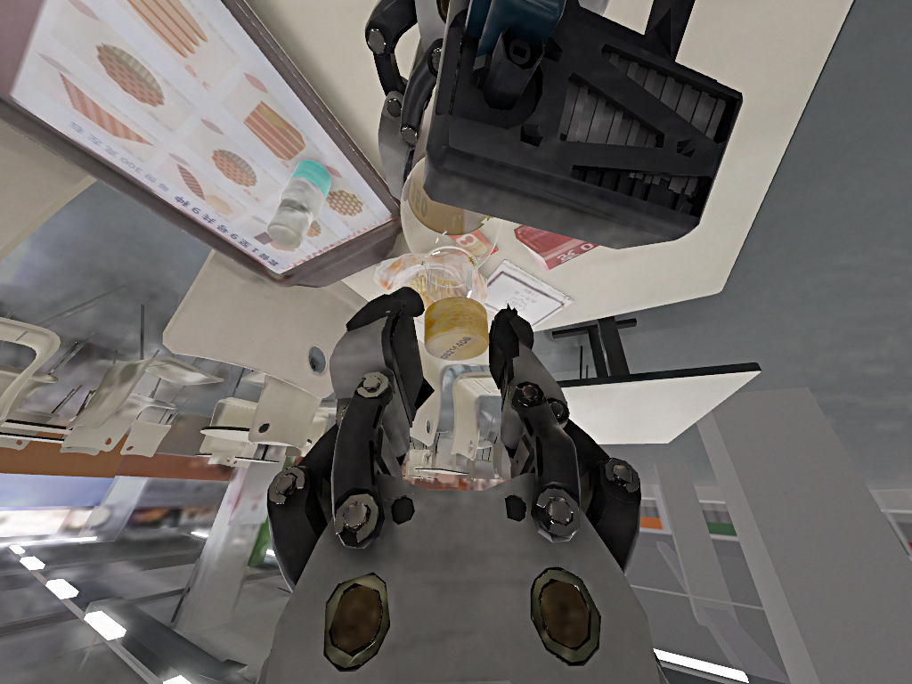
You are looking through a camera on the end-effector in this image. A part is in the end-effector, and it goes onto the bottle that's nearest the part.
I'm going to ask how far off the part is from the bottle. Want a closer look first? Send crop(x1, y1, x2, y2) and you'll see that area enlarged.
crop(420, 240, 530, 350)
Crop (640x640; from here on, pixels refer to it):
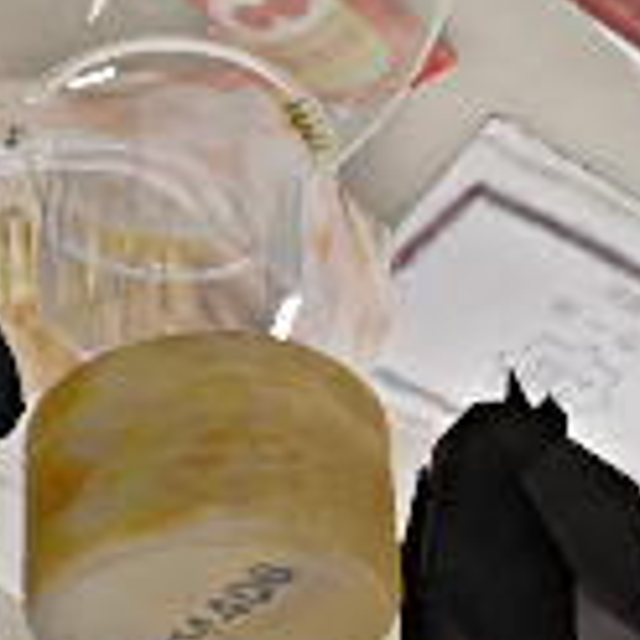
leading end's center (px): (206, 441)
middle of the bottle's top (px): (166, 305)
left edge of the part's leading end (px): (24, 442)
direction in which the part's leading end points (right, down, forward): [-0.03, -0.87, 0.49]
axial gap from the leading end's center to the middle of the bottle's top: 16.0 mm
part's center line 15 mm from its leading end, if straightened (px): (200, 605)
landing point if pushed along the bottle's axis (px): (212, 287)
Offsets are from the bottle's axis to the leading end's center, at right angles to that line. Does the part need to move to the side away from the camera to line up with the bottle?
Yes
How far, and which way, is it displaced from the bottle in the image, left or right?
3.8 mm right
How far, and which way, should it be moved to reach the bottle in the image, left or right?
3.8 mm left
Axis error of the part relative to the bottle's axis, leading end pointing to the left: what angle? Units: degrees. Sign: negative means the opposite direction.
3
